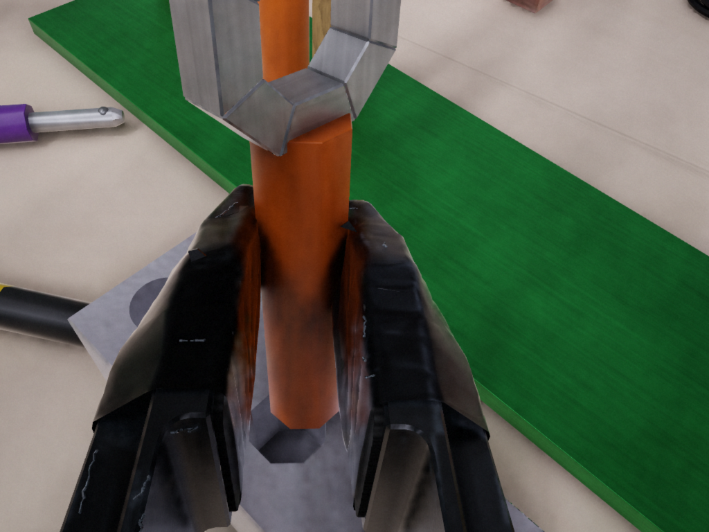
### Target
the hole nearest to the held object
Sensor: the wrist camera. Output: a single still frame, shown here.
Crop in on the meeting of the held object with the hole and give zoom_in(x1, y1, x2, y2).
zoom_in(150, 120, 500, 470)
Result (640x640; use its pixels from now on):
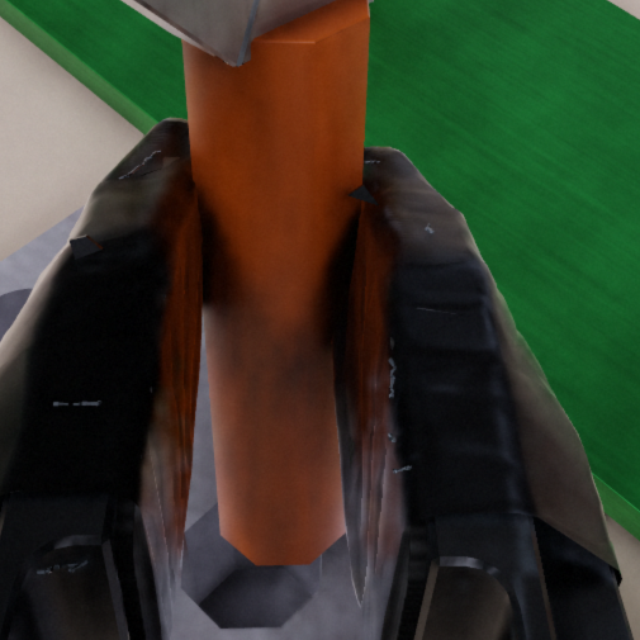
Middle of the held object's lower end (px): (283, 513)
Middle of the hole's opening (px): (252, 558)
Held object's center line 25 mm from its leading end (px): (281, 371)
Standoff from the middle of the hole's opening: 10 mm
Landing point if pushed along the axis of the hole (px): (284, 544)

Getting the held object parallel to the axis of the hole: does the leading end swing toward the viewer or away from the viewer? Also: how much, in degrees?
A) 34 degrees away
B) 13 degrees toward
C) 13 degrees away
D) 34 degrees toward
C

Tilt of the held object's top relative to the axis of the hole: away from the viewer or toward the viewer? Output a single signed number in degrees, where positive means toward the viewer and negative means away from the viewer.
-13

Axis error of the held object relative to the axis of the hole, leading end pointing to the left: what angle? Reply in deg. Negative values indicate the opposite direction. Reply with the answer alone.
1

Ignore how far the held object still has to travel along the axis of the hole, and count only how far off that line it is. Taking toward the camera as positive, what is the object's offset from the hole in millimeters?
-2 mm

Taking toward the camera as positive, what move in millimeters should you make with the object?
2 mm
